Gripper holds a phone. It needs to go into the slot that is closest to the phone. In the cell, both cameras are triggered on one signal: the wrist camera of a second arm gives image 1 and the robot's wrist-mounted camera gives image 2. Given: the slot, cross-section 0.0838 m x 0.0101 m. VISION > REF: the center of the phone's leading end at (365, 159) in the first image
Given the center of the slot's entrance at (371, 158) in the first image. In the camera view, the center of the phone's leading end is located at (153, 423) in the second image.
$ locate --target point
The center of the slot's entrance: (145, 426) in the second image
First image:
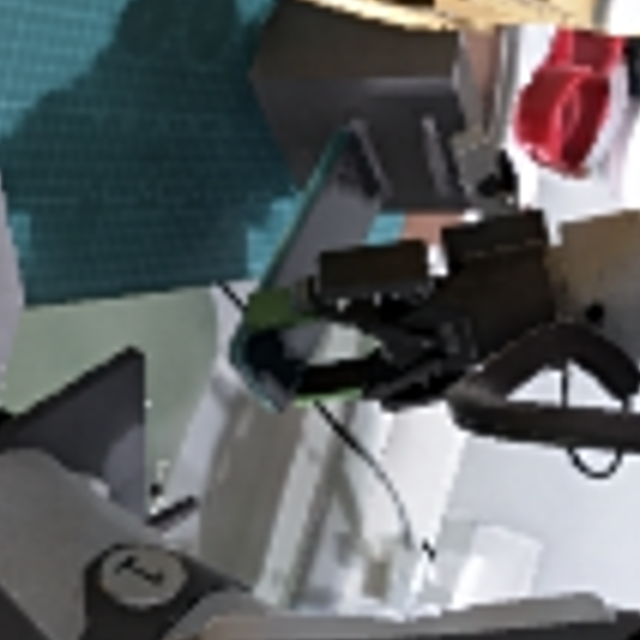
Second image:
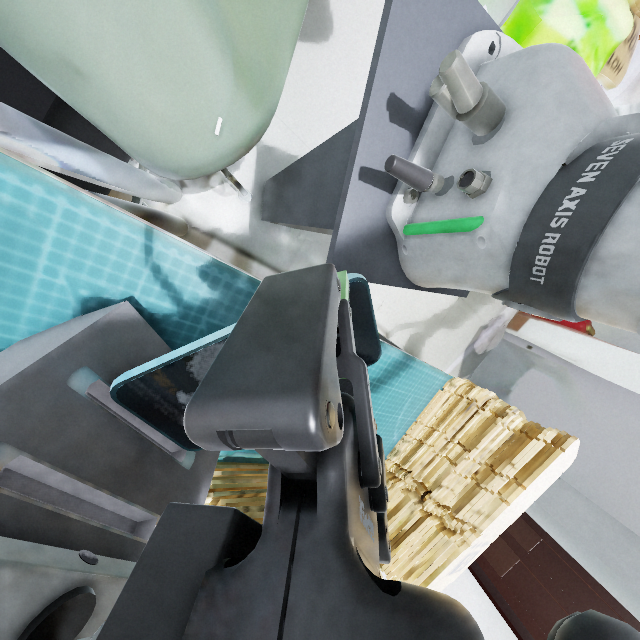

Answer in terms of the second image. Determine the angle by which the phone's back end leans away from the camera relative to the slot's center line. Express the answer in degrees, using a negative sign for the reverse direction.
9
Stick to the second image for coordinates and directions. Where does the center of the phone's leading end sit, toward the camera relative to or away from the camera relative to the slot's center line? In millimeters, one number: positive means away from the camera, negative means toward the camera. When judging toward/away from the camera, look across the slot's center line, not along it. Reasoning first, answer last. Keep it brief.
The second image: leading end at (153, 423), slot at (145, 426)
The first image: leading end at (365, 159), slot at (371, 158)
Let g be the gap along the axis, d the offset away from the second image's camera, and s the offset downward in the second image
s ≈ -0.3 mm
In the second image it looks 4.3 mm out along the axis: 0.68 g + 0.73 d = 4.3
In the first image it looks 1.2 mm out along the axis: 0.83 g - 0.27 d - 0.49 s = 1.2
Solving: g = 2.4 mm, d = 3.6 mm
Answer: 3.6
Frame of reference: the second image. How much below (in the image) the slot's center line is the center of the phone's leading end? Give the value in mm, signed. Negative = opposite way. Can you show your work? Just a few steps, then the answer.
Leading end at (153, 423), slot at (145, 426)
Gap along the axis ≈ 2.4 mm
Pushed straight in, it lands at (150, 424)
Its miss has a component of 0.5 px up in the image
Scale that way ≈ 1.61 px/mm
Offset = 0.5 / 1.61 = 0.3 mm
Answer: -0.3
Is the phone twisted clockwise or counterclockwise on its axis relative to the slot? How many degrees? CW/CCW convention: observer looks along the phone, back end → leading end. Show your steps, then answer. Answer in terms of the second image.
Across its leading end, its midline runs from (109, 391) to (187, 447)
Matched to the slot, that would run from (110, 390) to (186, 448)
So it's rolled about 2° counterclockwise
Answer: counterclockwise, 2 degrees
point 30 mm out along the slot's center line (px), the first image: (363, 197)
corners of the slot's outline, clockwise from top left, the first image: (347, 118), (364, 118), (392, 195), (377, 195)
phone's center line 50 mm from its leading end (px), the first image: (333, 224)
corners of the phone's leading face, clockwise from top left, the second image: (112, 386), (188, 441), (186, 452), (105, 397)
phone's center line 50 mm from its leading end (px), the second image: (225, 389)
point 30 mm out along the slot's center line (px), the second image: (186, 414)
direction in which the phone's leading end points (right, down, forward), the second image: [-0.90, 0.42, -0.10]
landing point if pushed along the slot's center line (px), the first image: (365, 155)
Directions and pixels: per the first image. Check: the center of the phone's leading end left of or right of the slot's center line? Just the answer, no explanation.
left
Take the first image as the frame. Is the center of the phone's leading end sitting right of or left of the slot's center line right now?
left
